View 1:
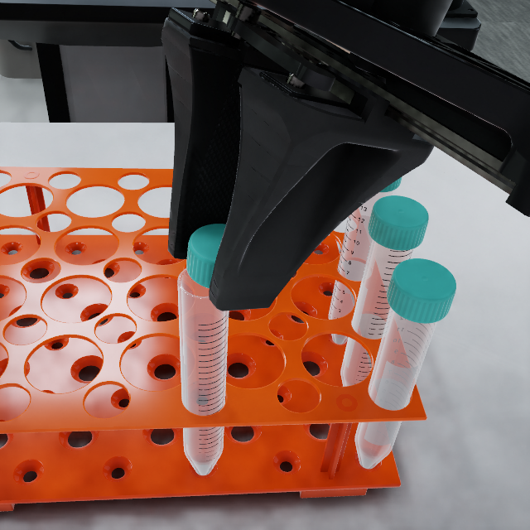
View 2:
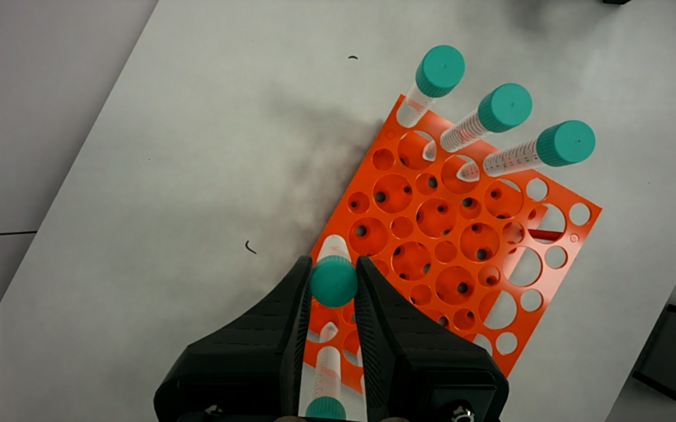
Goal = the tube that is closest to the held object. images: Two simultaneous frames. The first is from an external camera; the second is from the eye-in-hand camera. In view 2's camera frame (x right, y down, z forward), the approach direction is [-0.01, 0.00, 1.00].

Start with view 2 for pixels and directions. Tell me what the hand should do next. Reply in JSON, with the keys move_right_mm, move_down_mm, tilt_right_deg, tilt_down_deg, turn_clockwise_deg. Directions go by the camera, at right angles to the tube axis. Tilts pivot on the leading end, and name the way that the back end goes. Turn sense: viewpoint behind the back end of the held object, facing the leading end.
{"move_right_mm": -0.1, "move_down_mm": -5.9, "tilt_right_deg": 0, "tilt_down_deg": -4, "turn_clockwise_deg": 0}
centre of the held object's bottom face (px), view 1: (219, 268)
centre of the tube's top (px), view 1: (203, 280)
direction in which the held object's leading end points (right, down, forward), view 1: [-0.13, 0.77, 0.62]
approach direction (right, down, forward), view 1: [-0.07, 0.75, 0.66]
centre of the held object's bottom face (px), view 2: (334, 277)
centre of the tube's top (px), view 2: (333, 263)
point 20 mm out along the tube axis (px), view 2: (333, 274)
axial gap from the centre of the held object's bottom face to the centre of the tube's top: 2.4 mm
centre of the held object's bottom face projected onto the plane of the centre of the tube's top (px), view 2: (334, 275)
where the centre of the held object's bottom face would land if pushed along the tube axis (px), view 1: (219, 274)

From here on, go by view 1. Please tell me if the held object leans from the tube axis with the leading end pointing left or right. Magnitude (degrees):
left, 3°

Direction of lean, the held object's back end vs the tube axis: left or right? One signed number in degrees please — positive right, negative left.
3
